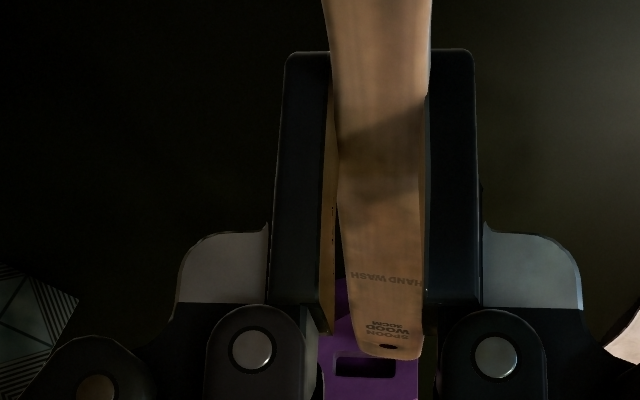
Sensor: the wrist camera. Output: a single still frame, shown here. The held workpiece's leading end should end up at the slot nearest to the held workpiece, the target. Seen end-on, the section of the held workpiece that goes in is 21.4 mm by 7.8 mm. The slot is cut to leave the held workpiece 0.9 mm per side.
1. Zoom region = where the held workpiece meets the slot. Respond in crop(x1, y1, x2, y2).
crop(300, 190, 510, 400)
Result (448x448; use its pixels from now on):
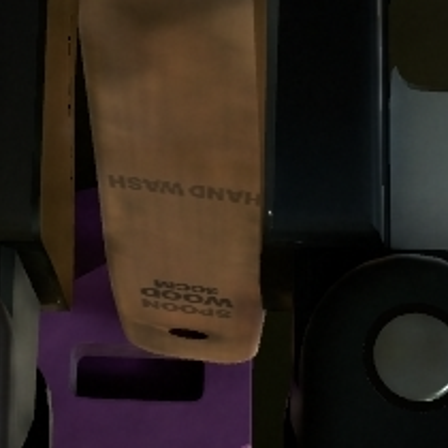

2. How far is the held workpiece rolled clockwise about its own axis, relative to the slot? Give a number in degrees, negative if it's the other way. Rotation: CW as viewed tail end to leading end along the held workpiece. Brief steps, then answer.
Across its leading end, its midline runs from [156, 333] to [230, 343]
Matched to the slot, that would run from [155, 337] to [230, 339]
So it's rolled about 6° clockwise
So: 6

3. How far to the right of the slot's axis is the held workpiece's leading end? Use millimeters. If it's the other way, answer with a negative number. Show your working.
Leading end at [193, 338], slot at [136, 371]
Gap along the axis ≈ 14.9 mm
Pushed straight in, it lands at [195, 355]
Its miss has a component of 59.0 px to the right
Scale that way ≈ 5.79 px/mm
Offset = 59.0 / 5.79 = 10.2 mm
So: 10.2

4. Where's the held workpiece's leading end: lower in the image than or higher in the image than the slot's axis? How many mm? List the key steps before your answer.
Leading end at [193, 338], slot at [136, 371]
Gap along the axis ≈ 14.9 mm
Pushed straight in, it lands at [195, 355]
Its miss has a component of 15.1 px toward the top of the picture
Scale that way ≈ 5.82 px/mm
Offset = 15.1 / 5.82 = 2.6 mm
So: 2.6 mm higher

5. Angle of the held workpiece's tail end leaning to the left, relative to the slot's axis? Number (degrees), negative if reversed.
-1

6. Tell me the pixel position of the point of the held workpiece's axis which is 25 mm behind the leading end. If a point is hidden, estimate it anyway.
[191, 303]

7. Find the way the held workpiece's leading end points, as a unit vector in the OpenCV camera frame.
[0.10, 0.39, 0.91]

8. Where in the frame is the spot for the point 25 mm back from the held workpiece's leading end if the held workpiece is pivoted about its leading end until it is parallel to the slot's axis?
[189, 304]
